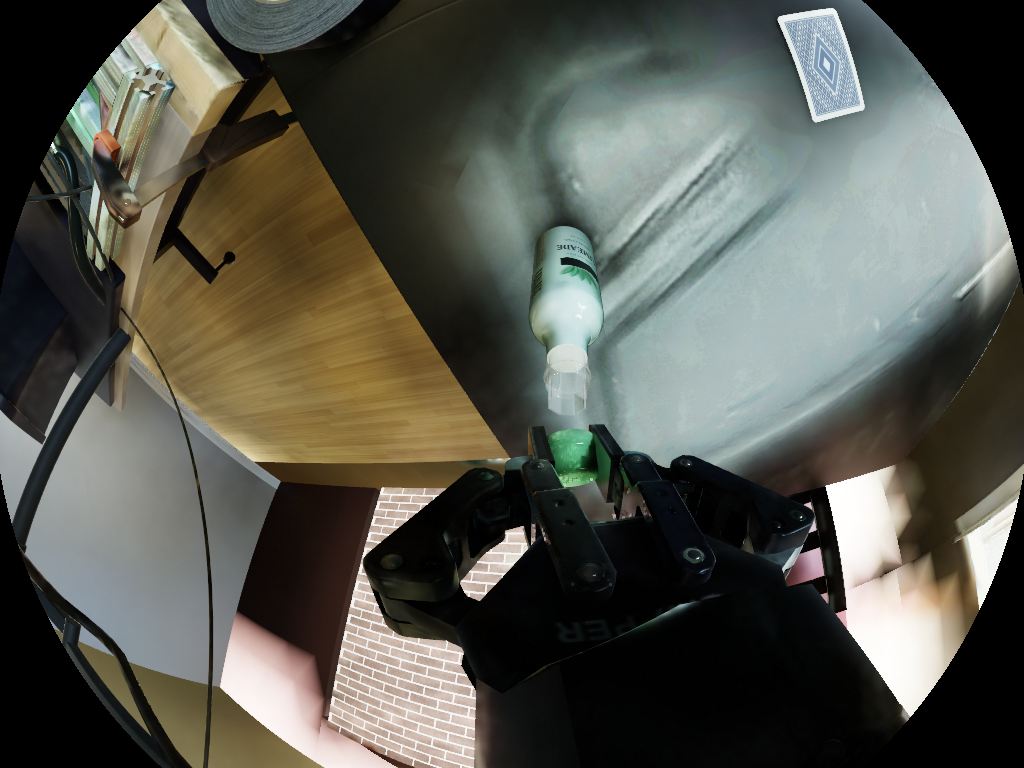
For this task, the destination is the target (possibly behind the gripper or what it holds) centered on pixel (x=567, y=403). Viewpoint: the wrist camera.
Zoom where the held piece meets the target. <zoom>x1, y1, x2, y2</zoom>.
<zoom>480, 360, 630, 510</zoom>
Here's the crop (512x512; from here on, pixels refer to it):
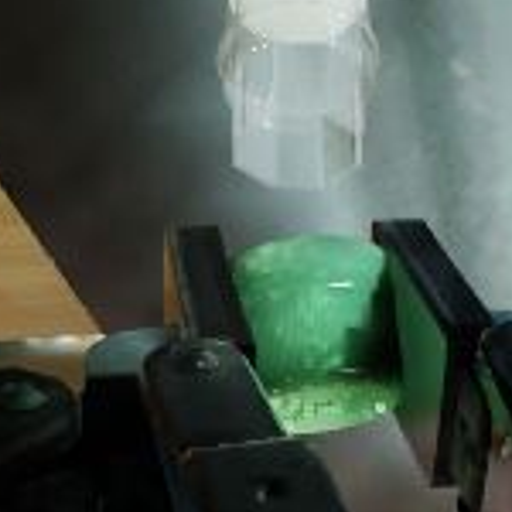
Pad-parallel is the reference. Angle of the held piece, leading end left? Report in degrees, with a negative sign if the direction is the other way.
1
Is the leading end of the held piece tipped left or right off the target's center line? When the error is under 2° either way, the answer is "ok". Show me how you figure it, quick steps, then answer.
Leading end at (298, 273)
10 mm back along its center line: (307, 341)
If it were straight, that would be at (297, 337)
The difference has a component of 9.9 px right
At about 7.5 px/mm, that's 9.9 / 7.5 = 1.3 mm
Its back end leans asin(1.3 / 10) = 7° that way, so its leading end points left
=> Left
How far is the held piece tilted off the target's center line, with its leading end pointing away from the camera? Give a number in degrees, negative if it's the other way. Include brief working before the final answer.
Leading end at (298, 273)
10 mm back along its center line: (307, 341)
If it were straight, that would be at (297, 337)
The difference has a component of 5.7 px away from the camera
At about 3.57 px/mm, that's 5.7 / 3.57 = 1.6 mm
Its back end leans asin(1.6 / 10) = 9° that way, so its leading end points toward the camera
=> -9
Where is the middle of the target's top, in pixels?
(298, 149)
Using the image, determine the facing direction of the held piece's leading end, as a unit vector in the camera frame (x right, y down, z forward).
[-0.06, -0.85, 0.53]
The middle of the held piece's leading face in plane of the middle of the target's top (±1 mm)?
No
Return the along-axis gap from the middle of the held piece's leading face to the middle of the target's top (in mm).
21.5 mm
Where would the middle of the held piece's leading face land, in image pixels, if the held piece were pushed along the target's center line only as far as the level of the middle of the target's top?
(299, 148)
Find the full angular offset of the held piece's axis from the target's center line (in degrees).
12°
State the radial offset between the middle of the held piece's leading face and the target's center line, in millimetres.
0.4 mm
